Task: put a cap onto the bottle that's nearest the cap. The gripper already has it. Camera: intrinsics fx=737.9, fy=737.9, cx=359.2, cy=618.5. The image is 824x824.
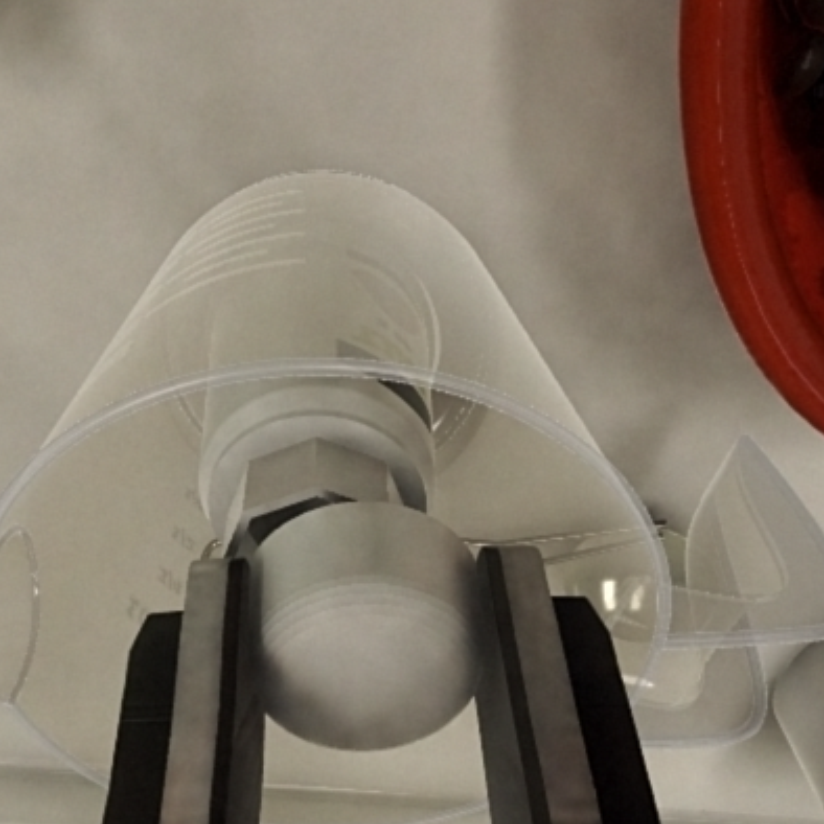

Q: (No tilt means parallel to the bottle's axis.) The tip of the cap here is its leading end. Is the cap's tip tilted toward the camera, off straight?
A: No.
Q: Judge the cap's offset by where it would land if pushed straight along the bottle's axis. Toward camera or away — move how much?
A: 2 mm toward the camera.
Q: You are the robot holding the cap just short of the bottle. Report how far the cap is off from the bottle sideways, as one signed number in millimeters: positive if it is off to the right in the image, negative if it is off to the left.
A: +6 mm
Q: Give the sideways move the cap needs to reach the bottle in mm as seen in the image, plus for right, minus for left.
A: -6 mm
